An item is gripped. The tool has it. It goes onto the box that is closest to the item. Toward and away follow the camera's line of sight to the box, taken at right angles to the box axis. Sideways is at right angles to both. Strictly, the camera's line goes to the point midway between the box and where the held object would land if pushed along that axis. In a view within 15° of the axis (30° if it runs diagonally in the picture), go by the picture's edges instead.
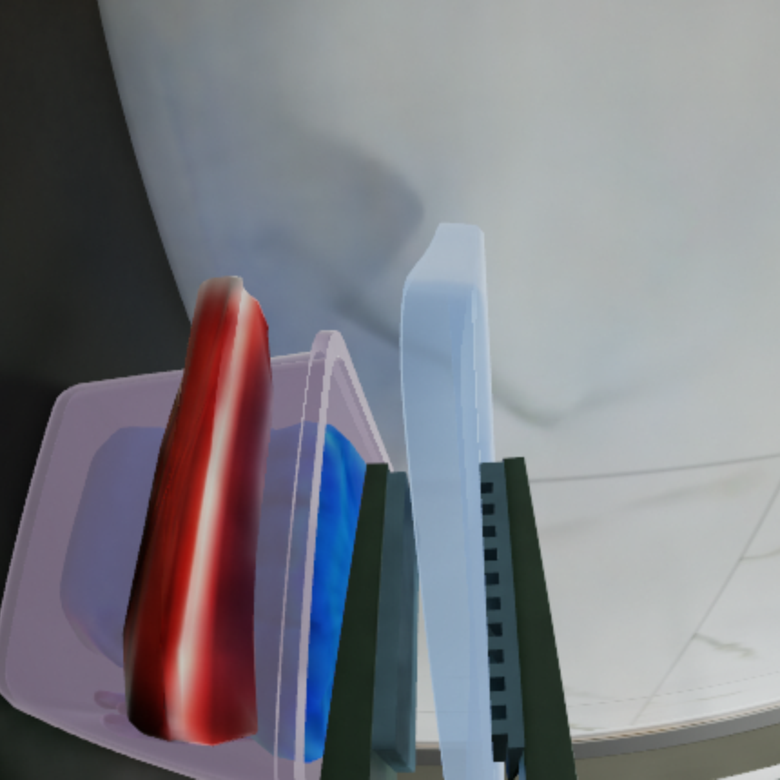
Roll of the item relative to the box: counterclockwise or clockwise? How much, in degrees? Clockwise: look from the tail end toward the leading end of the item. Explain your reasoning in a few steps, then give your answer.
Across its leading end, its midline runs from [428, 241] to [467, 749]
Matched to the box, that would run from [407, 439] to [468, 606]
So it's rolled about 41° clockwise
Final answer: 41° clockwise

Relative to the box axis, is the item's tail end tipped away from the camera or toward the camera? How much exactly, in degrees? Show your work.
If it were straight, the item would be seen about 87° from end-on
It's seen about 86° from end-on
Its tail end leans 87 - 86 = 1° toward the camera, so its leading end points away from the camera
Final answer: 1° toward

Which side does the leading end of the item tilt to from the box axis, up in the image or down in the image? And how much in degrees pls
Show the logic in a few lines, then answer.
Leading end at [451, 563]
10 mm back along its center line: [485, 562]
If it were straight, that would be at [485, 562]
The difference has a component of 0.0 px down in the image
At about 3.19 px/mm, that's 0.0 / 3.19 = 0.0 mm
Its tail end leans asin(0.0 / 10) = 0° that way
Final answer: 0°
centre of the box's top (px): [380, 610]
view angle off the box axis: 81°
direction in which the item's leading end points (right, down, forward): [-1.00, 0.05, 0.06]
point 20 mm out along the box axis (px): [439, 611]
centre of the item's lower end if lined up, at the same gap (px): [456, 610]
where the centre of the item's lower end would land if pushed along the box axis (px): [367, 563]
